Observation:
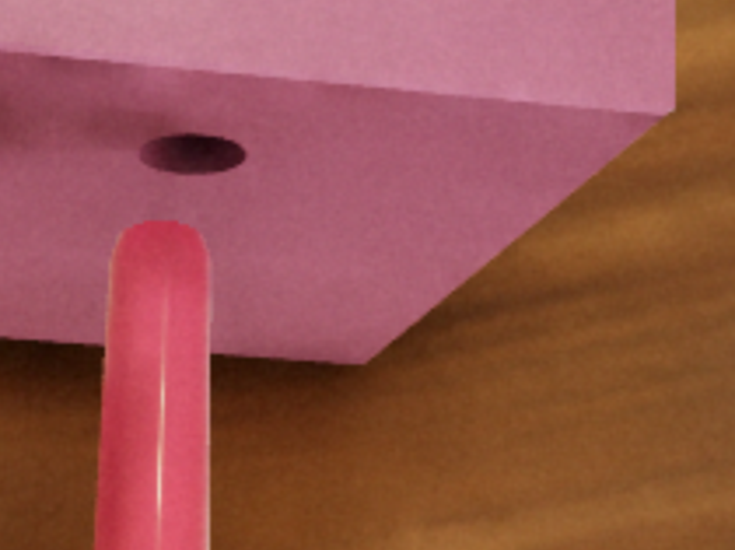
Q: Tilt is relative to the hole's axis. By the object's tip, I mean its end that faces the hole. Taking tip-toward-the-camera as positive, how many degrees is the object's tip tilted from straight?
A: -10 degrees

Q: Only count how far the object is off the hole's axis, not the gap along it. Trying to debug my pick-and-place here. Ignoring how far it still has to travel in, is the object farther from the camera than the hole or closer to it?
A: Closer

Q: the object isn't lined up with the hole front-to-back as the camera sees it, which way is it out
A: forward, toward the camera

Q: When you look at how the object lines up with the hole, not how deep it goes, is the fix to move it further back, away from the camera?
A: Yes

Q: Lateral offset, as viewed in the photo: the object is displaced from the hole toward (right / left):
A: Left

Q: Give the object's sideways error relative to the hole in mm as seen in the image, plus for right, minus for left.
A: -2.5 mm

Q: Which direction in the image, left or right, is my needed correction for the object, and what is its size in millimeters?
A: Right, 2.5 mm
